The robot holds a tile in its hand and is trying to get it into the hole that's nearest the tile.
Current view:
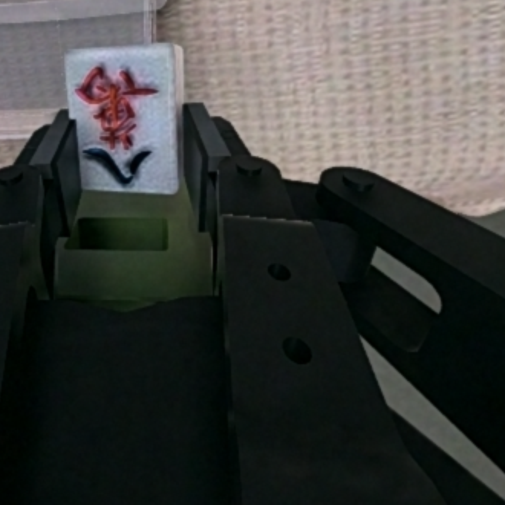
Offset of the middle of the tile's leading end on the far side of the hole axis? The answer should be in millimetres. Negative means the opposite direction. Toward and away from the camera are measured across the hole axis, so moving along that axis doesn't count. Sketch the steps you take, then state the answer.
Leading end at (132, 181), hole at (118, 232)
Gap along the axis ≈ 17.8 mm
Pushed straight in, it lands at (134, 231)
Its miss has a component of 0.0 px farther from the camera
Scale that way ≈ 1.49 px/mm
Offset = 0.0 / 1.49 = 0.0 mm
Answer: 0.0
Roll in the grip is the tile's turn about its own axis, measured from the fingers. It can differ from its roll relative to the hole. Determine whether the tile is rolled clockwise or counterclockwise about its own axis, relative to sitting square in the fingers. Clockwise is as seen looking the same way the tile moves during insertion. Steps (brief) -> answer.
Across its leading end, its midline runs from (87, 179) to (182, 184)
Square in the fingers, that would run from (84, 183) to (182, 179)
So it's rolled about 14° clockwise
Answer: Clockwise
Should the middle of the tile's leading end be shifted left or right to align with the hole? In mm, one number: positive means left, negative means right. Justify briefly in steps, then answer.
Leading end at (132, 181), hole at (118, 232)
Gap along the axis ≈ 17.8 mm
Pushed straight in, it lands at (134, 231)
Its miss has a component of 16.1 px right
Scale that way ≈ 2.97 px/mm
Offset = 16.1 / 2.97 = 5.4 mm
Answer: 5.4
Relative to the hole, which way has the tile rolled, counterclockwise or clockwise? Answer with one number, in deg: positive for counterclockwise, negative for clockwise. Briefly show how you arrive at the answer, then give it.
Across its leading end, its midline runs from (87, 179) to (182, 184)
Matched to the hole, that would run from (84, 182) to (182, 180)
So it's rolled about 11° clockwise
Answer: -11
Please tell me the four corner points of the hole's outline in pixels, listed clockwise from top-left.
(78, 217), (167, 217), (168, 250), (62, 249)
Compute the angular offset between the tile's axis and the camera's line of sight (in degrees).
71°
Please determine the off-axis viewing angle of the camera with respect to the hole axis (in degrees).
61°
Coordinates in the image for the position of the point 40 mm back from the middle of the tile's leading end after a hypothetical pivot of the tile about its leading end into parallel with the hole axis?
(127, 55)
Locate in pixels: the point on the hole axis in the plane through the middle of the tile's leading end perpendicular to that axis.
(116, 182)
